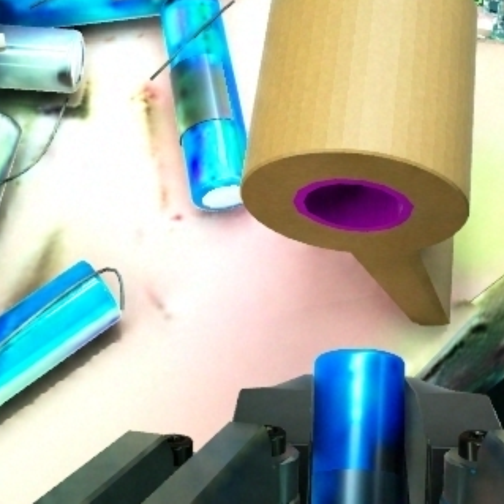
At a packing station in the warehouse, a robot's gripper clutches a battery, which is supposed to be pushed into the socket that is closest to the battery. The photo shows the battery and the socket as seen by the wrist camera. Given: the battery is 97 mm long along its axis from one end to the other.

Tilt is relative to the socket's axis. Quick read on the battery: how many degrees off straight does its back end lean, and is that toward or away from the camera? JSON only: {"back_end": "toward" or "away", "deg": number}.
{"back_end": "away", "deg": 3.8}

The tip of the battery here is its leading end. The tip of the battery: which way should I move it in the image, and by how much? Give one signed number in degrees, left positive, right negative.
-4.0°

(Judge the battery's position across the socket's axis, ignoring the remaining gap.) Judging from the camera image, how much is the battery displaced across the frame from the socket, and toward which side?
4.2 mm toward the right

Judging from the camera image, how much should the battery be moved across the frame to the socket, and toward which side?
4.2 mm toward the left

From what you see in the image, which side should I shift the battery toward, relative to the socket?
The left
